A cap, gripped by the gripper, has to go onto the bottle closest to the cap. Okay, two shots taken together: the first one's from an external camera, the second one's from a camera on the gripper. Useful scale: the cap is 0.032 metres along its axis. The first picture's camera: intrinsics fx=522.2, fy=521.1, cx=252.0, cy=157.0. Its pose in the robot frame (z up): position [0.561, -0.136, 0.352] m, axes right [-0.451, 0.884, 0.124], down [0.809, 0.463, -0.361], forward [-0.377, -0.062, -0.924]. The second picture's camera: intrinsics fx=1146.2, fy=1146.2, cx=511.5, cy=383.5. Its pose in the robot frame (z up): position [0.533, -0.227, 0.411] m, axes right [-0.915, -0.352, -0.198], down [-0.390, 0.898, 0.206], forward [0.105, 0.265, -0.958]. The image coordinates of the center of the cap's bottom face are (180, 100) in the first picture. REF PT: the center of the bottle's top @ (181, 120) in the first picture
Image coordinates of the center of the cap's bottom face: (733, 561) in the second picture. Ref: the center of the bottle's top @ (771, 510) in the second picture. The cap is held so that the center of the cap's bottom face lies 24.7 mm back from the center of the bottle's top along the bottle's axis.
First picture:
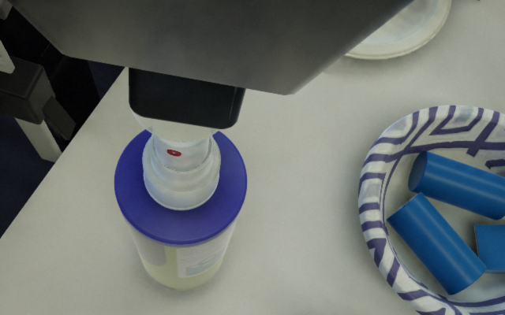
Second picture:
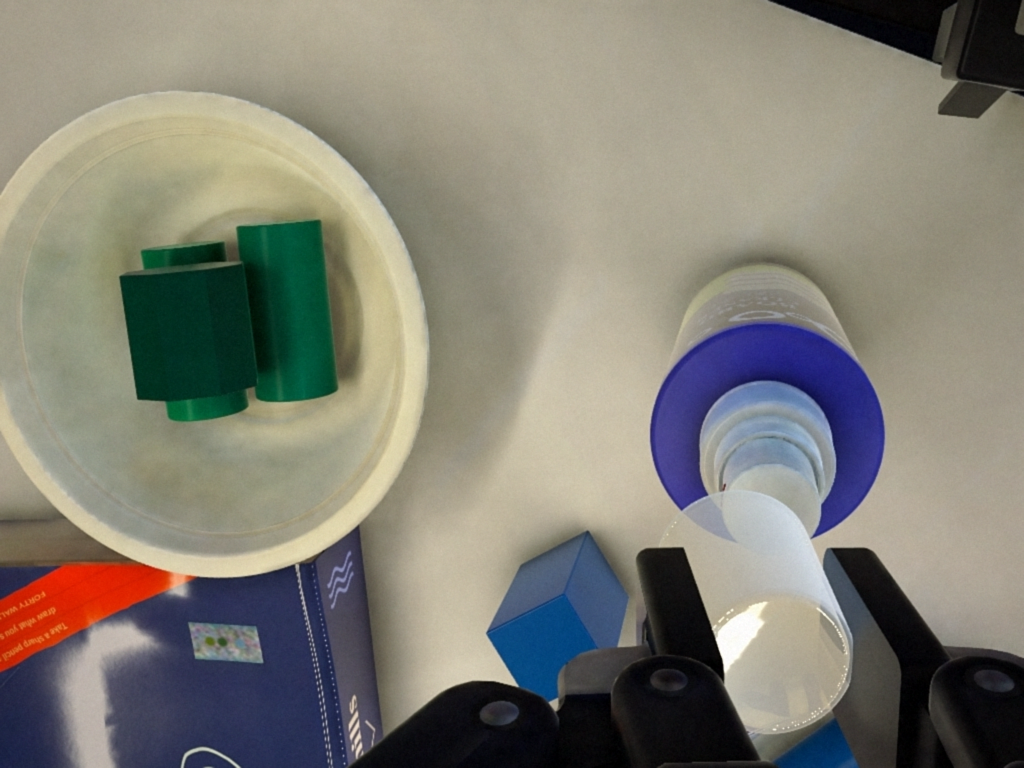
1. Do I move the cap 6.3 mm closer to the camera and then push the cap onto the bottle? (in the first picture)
No. That move goes the wrong way. Tilt the cap's back end 6 degrees left and 10 degrees closer to the camera, pivoting on its leading end. Move the cap 6.3 mm farther from the camera. Then slide it straight on.
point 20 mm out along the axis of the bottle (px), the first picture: (181, 87)
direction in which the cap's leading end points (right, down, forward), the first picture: [-0.22, 0.51, 0.83]
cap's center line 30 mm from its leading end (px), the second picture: (772, 660)
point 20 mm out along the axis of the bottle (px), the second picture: (773, 549)
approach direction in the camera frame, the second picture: [0.20, -0.21, 0.96]
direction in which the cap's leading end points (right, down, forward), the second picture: [0.01, -0.29, 0.96]
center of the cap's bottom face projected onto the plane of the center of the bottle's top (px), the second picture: (735, 512)
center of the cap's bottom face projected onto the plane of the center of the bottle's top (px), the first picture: (180, 140)
